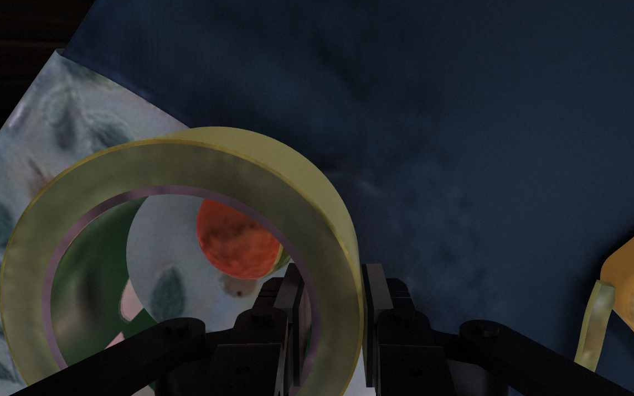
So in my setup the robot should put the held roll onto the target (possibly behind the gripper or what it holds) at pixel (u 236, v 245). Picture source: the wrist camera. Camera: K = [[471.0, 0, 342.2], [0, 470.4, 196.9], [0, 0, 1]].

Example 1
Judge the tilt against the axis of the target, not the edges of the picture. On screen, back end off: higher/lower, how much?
Higher, 4°

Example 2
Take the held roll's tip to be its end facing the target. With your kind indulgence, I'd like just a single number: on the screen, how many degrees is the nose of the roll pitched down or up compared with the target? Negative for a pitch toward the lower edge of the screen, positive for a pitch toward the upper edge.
-4°

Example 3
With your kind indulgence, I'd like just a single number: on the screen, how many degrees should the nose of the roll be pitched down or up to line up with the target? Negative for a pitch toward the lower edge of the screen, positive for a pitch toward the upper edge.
+4°

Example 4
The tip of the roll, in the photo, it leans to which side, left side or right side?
left

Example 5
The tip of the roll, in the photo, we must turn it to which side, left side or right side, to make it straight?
right
